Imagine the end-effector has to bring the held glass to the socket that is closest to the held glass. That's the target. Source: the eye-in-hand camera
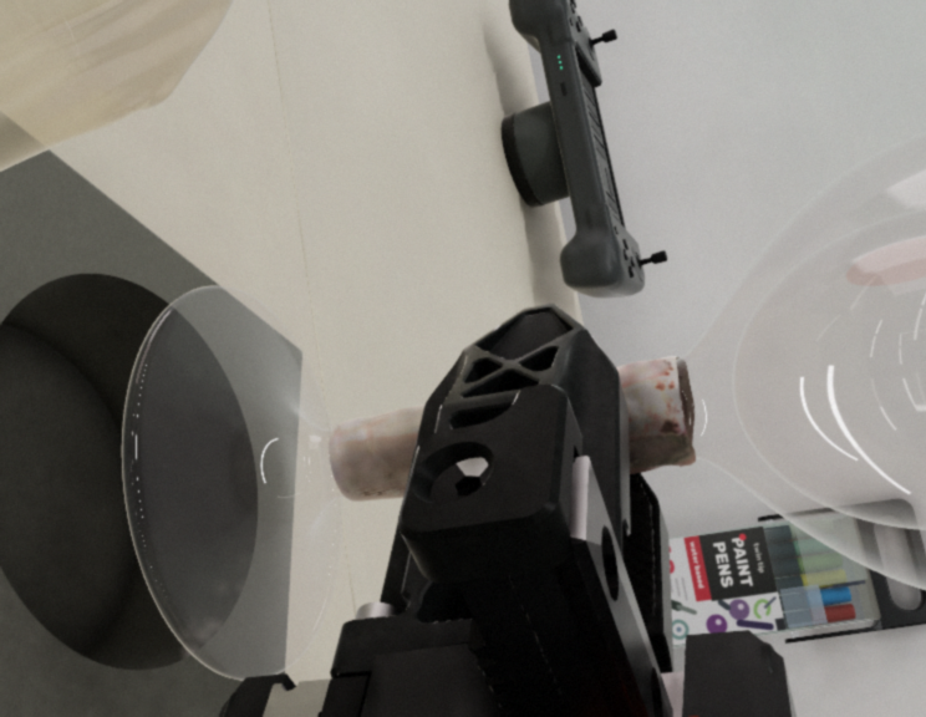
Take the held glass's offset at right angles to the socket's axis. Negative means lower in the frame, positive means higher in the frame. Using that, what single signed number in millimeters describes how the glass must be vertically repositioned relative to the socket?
+7.0 mm
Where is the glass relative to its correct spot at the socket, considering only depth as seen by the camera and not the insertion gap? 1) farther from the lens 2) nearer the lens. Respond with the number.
1
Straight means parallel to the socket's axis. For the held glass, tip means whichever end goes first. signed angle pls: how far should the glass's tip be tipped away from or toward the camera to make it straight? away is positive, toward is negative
+4°
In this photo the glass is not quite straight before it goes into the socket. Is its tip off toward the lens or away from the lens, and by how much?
Toward the lens, 4°
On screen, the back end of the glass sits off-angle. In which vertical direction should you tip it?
Up
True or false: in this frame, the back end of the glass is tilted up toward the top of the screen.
False
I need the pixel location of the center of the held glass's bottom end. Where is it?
(245, 477)
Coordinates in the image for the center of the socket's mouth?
(139, 464)
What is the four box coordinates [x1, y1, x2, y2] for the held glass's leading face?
[119, 287, 333, 681]
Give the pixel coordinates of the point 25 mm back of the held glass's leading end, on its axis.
(375, 457)
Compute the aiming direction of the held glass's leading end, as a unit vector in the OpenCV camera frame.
[-0.94, 0.17, 0.28]
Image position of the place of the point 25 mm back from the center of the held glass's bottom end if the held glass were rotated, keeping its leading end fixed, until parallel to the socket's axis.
(368, 448)
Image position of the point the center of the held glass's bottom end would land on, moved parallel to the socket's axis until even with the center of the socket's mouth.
(150, 500)
